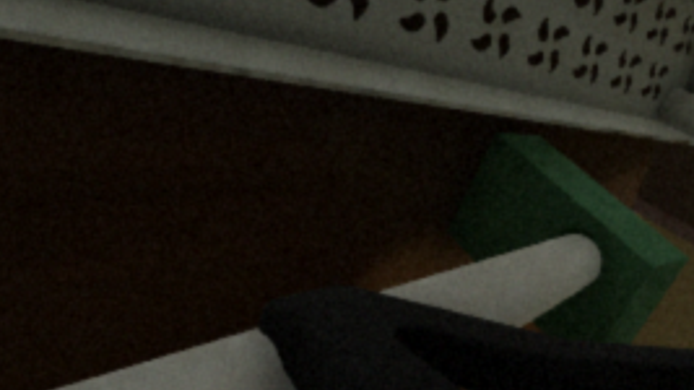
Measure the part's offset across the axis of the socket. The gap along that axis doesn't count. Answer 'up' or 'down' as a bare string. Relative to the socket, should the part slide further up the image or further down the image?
up
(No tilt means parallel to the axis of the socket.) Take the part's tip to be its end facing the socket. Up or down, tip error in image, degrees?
Up 4°
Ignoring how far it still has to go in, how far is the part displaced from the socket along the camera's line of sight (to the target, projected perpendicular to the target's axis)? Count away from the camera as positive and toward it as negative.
-3.0 mm
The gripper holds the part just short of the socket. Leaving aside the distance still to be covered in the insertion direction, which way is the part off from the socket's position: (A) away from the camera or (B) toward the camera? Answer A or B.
B
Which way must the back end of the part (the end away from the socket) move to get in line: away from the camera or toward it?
Away from the camera
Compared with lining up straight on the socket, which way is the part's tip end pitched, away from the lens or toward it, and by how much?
Away from the lens, 17°
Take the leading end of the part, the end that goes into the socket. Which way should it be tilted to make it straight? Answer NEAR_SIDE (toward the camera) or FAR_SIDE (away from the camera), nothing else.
NEAR_SIDE
